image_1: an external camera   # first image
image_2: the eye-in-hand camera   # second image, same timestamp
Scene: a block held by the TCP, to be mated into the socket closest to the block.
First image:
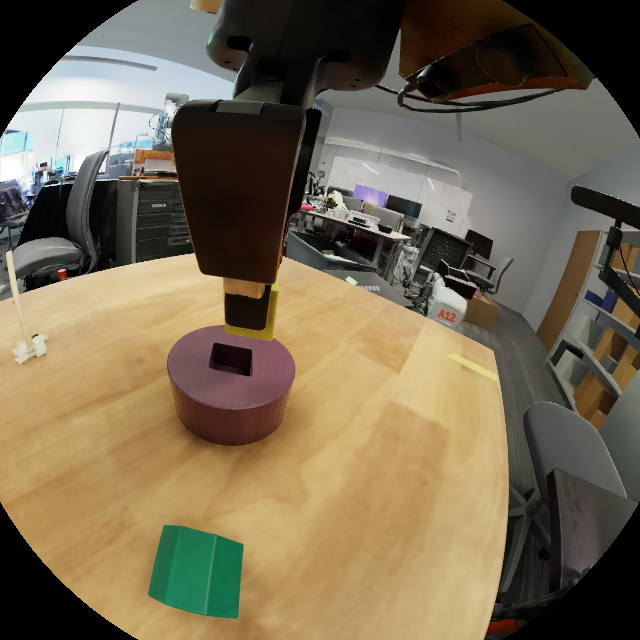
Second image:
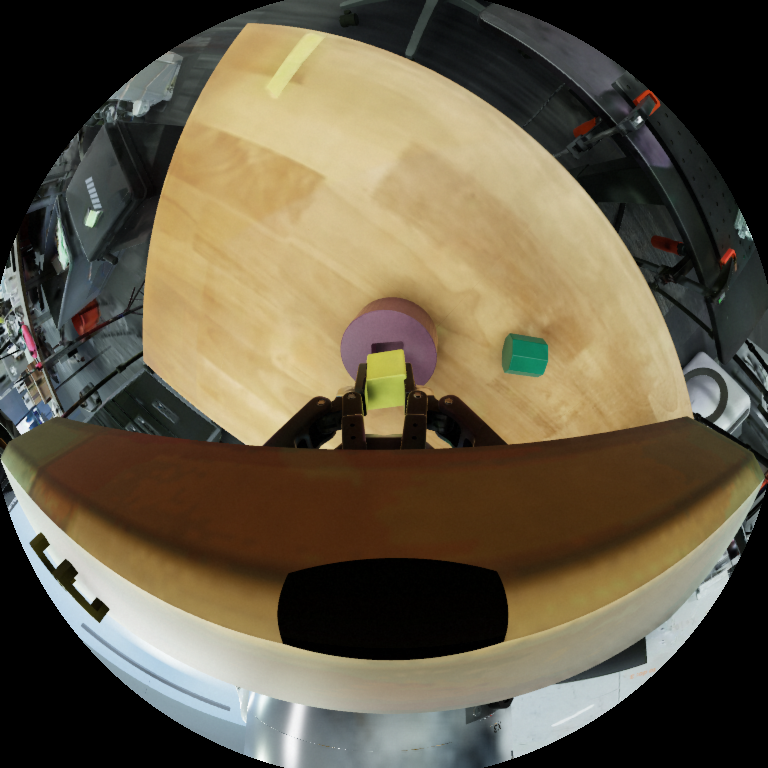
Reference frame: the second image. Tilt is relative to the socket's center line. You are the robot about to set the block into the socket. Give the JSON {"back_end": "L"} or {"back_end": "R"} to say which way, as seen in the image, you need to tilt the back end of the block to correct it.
{"back_end": "L"}
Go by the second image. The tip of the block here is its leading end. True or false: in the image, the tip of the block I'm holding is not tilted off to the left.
False
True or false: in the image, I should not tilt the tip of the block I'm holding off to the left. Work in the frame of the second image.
True
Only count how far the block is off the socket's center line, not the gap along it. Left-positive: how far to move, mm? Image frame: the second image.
1.5 mm
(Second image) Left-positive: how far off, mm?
-1.5 mm
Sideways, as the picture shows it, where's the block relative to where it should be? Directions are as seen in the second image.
Too far right
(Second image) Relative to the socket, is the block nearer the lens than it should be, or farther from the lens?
Nearer
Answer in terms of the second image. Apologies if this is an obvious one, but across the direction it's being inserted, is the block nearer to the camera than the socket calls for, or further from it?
nearer
